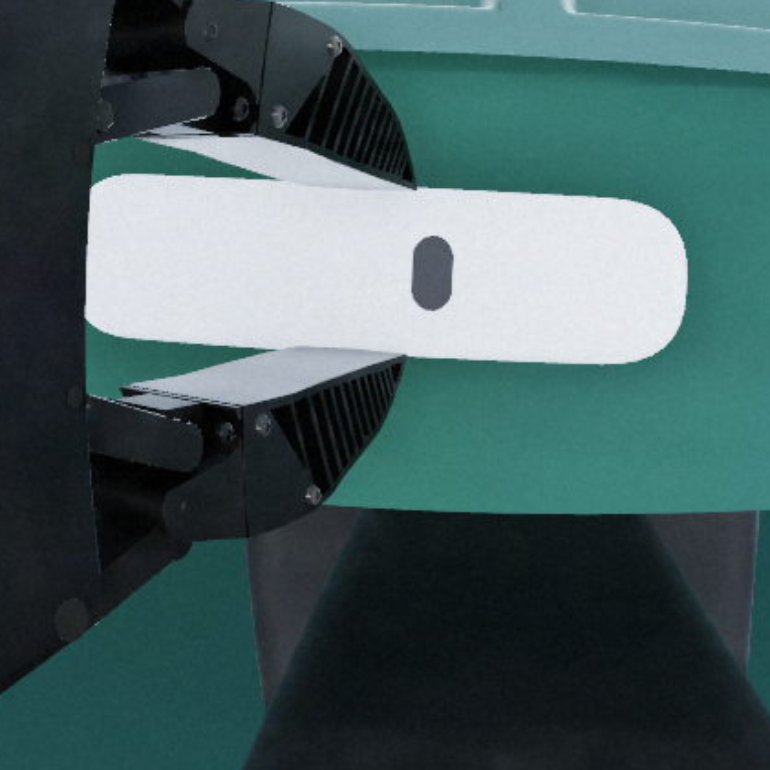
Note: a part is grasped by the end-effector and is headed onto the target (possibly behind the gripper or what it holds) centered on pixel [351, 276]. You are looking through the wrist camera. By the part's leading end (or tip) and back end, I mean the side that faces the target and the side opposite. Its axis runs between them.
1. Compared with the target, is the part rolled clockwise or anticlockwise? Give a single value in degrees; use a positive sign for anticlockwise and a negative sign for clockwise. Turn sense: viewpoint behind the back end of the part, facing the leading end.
0

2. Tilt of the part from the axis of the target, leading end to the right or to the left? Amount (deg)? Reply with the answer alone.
1° right

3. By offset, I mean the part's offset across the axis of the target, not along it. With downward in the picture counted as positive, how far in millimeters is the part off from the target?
-1.8 mm

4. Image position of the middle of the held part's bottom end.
[358, 268]

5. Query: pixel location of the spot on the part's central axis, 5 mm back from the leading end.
[354, 269]

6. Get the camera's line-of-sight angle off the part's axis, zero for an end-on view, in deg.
11

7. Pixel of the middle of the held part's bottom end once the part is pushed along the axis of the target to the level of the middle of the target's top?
[360, 268]

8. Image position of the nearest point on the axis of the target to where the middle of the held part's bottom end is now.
[349, 276]

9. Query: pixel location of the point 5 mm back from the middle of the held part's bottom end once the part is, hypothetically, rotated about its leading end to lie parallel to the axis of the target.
[355, 269]
